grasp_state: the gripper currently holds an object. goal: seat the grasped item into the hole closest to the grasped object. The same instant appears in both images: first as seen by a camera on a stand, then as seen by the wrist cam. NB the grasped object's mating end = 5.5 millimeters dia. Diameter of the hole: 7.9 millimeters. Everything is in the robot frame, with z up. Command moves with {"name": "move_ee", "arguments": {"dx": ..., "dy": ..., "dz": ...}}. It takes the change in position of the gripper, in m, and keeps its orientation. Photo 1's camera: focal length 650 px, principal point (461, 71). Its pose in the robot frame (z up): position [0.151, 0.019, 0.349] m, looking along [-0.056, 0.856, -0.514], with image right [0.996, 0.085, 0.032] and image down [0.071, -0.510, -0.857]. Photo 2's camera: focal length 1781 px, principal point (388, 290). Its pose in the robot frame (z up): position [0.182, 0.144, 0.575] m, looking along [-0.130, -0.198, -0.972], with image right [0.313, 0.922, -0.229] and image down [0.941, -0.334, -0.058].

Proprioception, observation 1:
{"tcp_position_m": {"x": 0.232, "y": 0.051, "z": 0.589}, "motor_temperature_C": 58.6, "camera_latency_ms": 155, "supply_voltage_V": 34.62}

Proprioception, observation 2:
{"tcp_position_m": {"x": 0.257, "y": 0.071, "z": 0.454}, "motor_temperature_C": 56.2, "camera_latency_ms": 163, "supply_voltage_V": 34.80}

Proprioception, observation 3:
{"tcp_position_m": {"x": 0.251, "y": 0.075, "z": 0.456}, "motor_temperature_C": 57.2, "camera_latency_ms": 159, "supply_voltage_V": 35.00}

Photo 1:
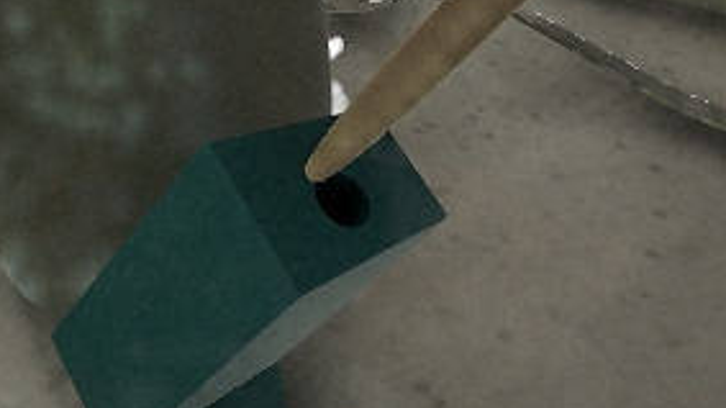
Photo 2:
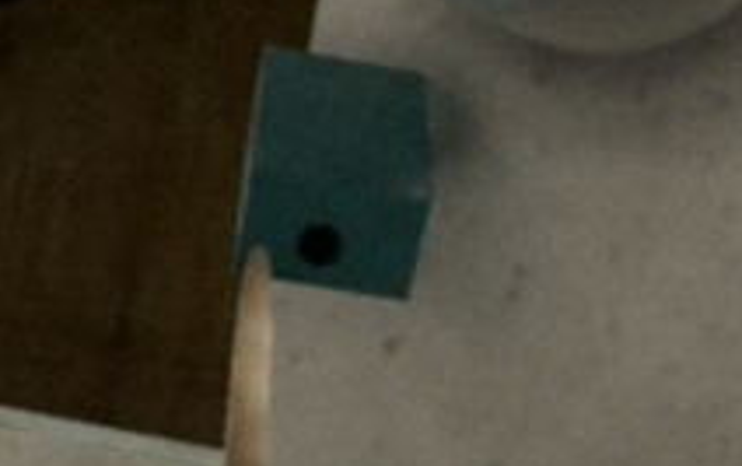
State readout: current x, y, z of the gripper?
{"x": 0.251, "y": 0.075, "z": 0.456}
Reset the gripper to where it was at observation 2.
{"name": "move_ee", "arguments": {"dx": 0.006, "dy": -0.004, "dz": -0.002}}
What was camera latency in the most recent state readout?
159 ms
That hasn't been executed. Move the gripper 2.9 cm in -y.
{"name": "move_ee", "arguments": {"dx": 0.000, "dy": -0.029, "dz": 0.000}}
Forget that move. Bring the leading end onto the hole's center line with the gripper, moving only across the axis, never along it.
{"name": "move_ee", "arguments": {"dx": 0.005, "dy": 0.007, "dz": -0.004}}
